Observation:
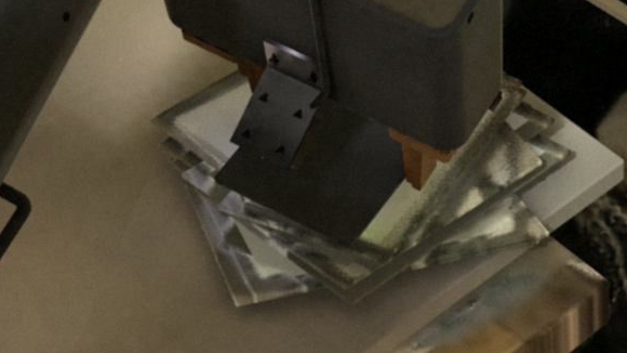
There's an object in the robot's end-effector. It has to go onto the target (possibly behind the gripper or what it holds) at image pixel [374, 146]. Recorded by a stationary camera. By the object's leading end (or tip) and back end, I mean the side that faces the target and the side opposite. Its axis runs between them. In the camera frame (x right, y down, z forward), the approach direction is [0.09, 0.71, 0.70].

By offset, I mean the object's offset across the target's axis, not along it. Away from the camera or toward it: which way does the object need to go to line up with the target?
away

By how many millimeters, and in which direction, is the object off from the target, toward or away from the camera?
12.7 mm toward the camera

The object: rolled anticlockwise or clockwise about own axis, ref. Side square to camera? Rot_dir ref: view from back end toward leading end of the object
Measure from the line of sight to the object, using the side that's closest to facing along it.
Clockwise

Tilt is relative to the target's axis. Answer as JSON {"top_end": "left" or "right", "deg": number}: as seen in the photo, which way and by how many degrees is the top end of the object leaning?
{"top_end": "right", "deg": 5}

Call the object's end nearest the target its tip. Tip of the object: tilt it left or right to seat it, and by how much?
Right by 5°

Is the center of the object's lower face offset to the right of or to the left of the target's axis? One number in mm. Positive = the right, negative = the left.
-8.6

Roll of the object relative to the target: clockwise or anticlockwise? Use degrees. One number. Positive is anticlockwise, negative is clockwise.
0

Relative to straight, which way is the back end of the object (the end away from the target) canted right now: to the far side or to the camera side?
Camera side
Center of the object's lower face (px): (352, 126)
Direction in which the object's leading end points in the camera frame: [-0.01, 0.64, 0.77]
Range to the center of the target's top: 128.8 cm
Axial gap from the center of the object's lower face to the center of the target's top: 24.9 mm
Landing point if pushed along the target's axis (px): (356, 168)
